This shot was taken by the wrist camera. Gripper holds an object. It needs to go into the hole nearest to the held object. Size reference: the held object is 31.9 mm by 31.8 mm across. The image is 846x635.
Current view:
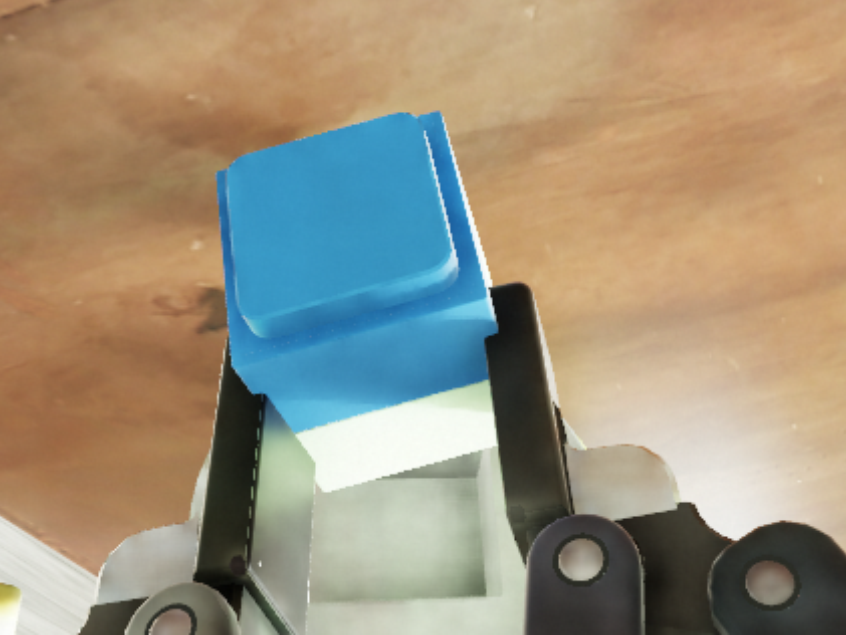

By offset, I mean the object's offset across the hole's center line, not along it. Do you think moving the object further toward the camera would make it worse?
No

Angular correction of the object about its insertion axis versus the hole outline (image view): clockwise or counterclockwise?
clockwise

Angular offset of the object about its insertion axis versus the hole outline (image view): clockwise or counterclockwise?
counterclockwise

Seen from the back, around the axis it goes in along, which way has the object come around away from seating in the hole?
Counterclockwise

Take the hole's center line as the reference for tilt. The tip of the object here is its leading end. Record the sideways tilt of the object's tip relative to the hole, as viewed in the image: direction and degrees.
Right, 16°

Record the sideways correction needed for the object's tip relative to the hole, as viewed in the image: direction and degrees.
Left, 16°

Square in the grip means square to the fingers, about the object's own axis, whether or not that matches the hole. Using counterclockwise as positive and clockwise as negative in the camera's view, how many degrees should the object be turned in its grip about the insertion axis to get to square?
-6°

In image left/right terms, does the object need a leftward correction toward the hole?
No

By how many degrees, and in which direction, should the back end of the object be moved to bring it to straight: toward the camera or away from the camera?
7°, away from the camera

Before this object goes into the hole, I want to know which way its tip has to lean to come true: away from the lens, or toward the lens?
Toward the lens

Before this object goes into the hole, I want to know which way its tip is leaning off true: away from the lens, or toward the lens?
Away from the lens
